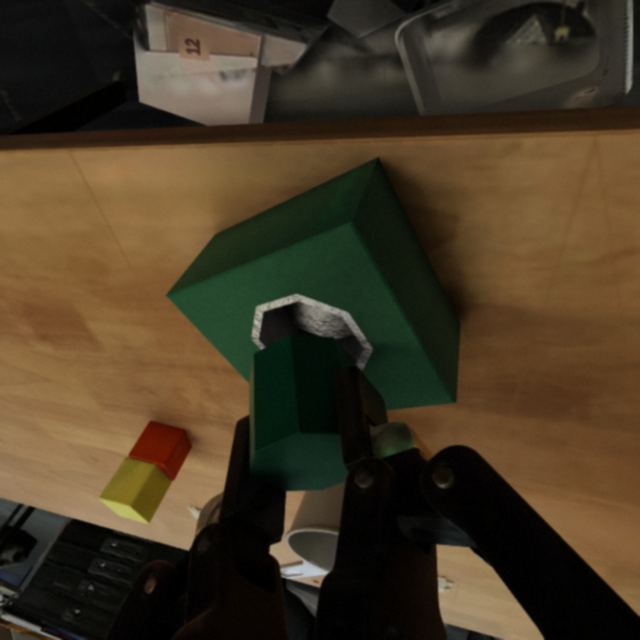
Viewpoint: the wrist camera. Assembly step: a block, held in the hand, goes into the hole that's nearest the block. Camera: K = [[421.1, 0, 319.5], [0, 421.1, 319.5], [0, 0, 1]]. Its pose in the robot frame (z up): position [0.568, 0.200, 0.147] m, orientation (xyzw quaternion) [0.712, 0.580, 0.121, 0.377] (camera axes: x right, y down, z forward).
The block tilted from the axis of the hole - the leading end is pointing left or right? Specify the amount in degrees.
21 degrees left

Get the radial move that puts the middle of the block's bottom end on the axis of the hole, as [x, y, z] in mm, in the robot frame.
[-4.4, 1.8, 0.0]

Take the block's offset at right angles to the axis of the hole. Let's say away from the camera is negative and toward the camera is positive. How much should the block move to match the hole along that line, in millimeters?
+4.7 mm

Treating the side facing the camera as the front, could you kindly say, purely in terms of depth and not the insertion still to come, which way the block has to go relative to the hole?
Toward the front

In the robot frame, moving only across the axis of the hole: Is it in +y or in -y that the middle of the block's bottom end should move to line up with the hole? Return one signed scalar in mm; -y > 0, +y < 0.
-1.8

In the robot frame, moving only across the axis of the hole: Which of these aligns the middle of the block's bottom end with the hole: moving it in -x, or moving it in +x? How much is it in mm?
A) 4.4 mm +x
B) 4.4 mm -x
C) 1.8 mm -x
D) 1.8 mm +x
B

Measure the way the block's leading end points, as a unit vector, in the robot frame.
[-0.12, -0.36, -0.93]
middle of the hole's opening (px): (309, 343)
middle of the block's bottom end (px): (301, 369)
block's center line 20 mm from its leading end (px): (306, 415)
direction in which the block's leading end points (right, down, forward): [-0.12, -0.70, 0.70]
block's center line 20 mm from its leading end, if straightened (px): (284, 414)
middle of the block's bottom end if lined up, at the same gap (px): (302, 361)
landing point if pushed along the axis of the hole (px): (308, 351)
